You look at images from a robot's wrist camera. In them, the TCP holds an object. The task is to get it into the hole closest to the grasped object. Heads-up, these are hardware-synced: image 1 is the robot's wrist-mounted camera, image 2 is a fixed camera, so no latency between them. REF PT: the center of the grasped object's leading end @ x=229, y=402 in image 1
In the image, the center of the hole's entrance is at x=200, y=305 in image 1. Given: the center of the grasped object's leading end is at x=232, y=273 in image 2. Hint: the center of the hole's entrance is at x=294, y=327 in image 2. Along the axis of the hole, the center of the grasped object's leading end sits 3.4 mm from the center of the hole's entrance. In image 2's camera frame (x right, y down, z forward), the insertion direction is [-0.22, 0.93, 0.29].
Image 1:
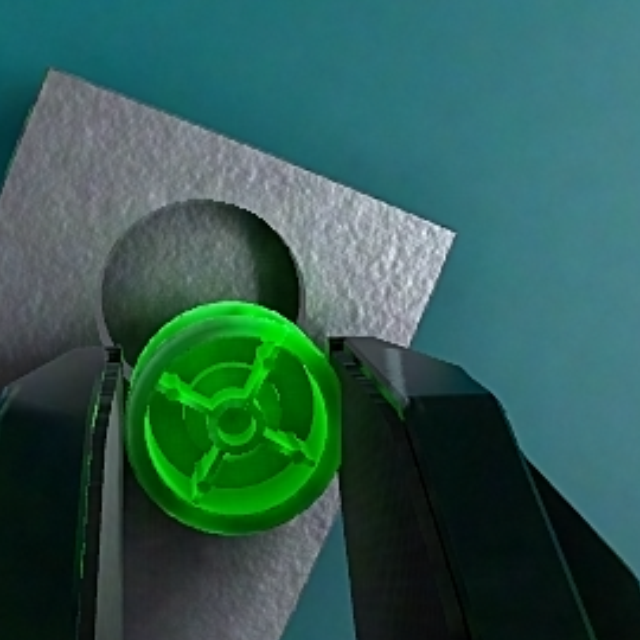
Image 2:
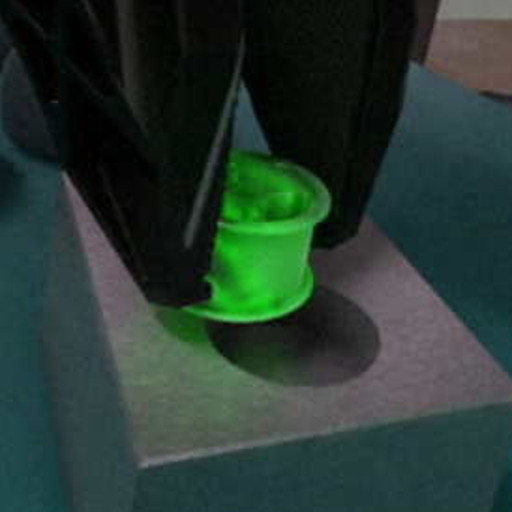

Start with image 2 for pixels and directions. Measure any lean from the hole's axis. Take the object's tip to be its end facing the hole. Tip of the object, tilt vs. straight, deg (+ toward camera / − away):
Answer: -1.7°
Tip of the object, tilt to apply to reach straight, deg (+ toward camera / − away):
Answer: 1.7°
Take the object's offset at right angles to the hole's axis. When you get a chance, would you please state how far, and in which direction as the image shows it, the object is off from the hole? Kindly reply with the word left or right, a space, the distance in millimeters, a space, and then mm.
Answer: left 8.8 mm
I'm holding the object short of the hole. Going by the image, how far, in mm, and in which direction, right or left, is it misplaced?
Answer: 8.8 mm, left
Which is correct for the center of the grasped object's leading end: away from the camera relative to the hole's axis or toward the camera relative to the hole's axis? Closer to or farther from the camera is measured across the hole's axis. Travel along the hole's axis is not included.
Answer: away
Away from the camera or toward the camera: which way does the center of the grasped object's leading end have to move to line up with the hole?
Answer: toward
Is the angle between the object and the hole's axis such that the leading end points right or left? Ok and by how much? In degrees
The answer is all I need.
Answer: right, 0.2°
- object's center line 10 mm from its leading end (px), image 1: x=235, y=422
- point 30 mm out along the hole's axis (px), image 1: x=201, y=354
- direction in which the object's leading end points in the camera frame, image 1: [-0.04, -0.14, 0.99]
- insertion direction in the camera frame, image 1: [-0.02, -0.15, 0.99]
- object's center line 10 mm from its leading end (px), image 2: x=245, y=203
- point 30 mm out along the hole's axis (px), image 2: x=344, y=100
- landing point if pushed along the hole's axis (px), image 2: x=227, y=295
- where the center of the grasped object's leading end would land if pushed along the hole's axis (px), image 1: x=228, y=395
